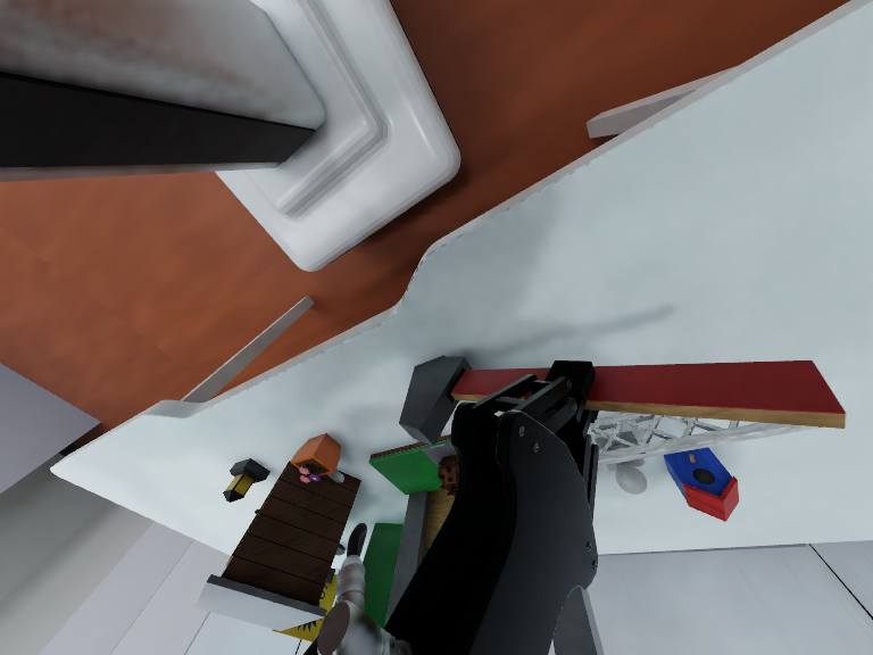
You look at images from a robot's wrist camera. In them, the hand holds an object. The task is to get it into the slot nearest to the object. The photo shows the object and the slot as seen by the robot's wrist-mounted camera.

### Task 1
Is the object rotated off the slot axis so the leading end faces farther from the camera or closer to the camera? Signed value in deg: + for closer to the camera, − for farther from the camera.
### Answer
1
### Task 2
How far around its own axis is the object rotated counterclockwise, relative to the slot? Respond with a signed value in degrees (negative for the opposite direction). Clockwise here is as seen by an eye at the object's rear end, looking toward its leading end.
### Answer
-6
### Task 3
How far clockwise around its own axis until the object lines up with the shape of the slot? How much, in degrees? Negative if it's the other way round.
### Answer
-6
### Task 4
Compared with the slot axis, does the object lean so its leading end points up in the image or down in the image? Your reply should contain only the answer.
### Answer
Down
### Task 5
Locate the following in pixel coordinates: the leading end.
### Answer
(460, 384)
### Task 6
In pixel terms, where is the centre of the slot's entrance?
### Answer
(457, 384)
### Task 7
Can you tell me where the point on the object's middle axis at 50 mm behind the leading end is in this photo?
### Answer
(527, 385)
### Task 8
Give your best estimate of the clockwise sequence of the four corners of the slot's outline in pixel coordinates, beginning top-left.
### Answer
(462, 366), (468, 375), (452, 403), (445, 395)
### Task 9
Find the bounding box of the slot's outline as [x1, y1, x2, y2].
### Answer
[445, 366, 468, 403]
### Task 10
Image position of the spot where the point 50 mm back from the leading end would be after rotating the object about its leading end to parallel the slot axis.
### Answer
(526, 390)
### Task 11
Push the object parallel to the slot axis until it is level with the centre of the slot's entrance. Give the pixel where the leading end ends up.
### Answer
(457, 384)
